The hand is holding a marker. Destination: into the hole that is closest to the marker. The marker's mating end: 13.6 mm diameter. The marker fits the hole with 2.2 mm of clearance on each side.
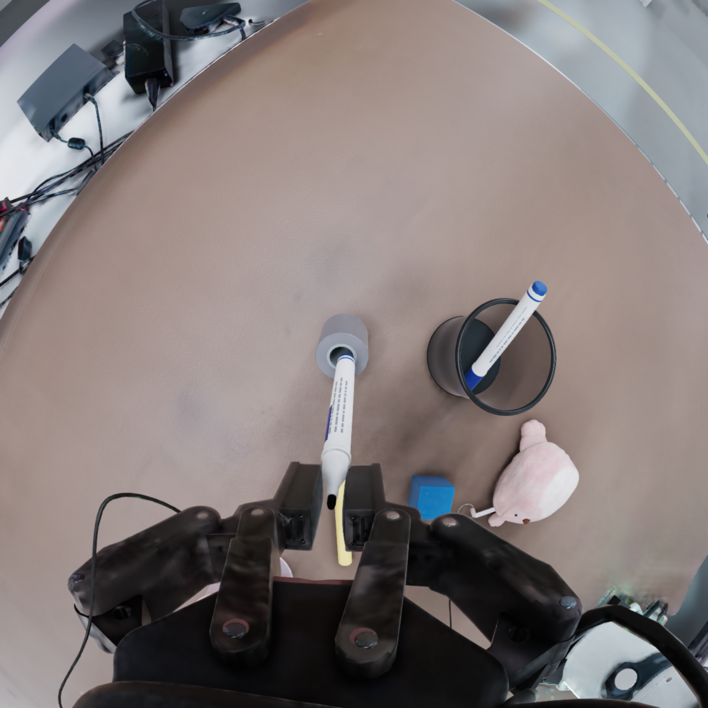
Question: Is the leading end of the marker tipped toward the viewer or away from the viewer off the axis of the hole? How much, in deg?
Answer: 0 degrees
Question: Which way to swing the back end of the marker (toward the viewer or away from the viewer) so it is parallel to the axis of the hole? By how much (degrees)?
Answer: 0 degrees
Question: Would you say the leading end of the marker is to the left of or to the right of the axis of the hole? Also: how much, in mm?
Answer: Right, 3.8 mm
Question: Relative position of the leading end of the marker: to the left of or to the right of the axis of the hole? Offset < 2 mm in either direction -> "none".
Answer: Right
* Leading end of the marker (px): (346, 360)
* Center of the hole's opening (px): (341, 357)
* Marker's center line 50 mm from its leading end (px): (342, 396)
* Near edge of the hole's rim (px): (342, 346)
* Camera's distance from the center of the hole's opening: 27.1 cm
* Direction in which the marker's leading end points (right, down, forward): [0.03, -0.45, 0.89]
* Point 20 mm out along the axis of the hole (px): (340, 370)
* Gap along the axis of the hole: 0.2 mm
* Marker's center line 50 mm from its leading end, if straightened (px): (343, 396)
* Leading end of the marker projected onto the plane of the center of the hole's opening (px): (346, 359)
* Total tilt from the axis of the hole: 1 degree
